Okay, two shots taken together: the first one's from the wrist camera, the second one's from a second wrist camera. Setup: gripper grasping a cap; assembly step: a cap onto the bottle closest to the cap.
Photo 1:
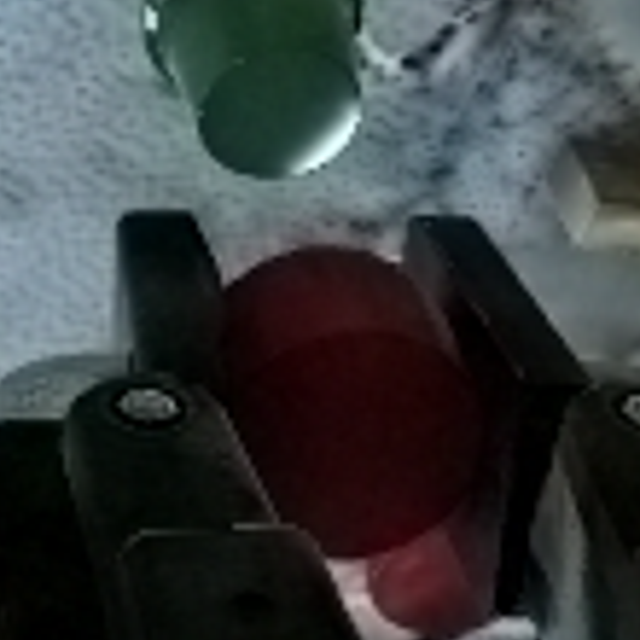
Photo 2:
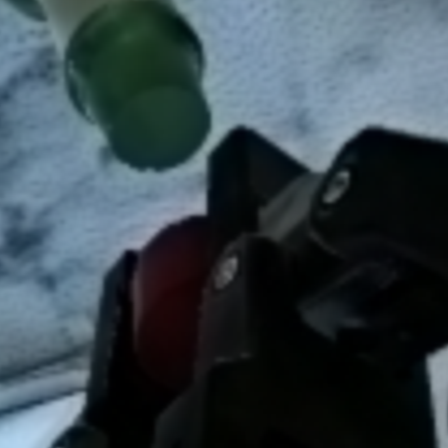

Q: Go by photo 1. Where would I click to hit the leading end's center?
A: (317, 356)

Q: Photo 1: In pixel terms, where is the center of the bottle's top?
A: (279, 115)

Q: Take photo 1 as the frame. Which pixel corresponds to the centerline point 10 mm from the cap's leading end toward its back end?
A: (336, 418)

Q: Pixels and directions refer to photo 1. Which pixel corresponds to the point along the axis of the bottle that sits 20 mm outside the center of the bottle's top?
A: (314, 241)

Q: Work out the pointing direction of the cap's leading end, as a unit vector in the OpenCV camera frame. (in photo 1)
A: [0.00, -0.43, 0.90]

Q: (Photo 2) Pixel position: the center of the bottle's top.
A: (160, 130)

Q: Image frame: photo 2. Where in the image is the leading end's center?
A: (213, 277)

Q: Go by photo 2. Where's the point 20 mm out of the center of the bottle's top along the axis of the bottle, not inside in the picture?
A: (191, 204)

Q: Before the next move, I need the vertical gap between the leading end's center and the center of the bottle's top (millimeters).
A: 34 mm

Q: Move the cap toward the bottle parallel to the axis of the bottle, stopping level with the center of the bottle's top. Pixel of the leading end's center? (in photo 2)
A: (157, 142)

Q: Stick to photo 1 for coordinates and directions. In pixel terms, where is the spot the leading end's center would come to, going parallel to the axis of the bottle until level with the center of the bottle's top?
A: (258, 124)

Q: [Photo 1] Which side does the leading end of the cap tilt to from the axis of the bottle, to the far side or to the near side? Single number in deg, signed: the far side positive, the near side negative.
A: 13

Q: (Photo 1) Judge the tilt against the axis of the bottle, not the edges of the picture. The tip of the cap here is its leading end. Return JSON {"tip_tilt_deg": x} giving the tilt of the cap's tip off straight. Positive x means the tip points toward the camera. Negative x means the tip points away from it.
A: {"tip_tilt_deg": -13}

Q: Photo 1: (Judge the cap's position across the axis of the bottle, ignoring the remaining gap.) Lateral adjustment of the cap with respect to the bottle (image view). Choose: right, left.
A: Right

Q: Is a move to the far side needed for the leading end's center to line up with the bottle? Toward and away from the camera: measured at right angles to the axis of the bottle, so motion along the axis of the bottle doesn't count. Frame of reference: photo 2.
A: No

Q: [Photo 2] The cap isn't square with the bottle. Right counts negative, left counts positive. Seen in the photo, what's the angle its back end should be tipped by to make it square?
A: -10°

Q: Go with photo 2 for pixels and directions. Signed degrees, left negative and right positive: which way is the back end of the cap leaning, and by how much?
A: -10°
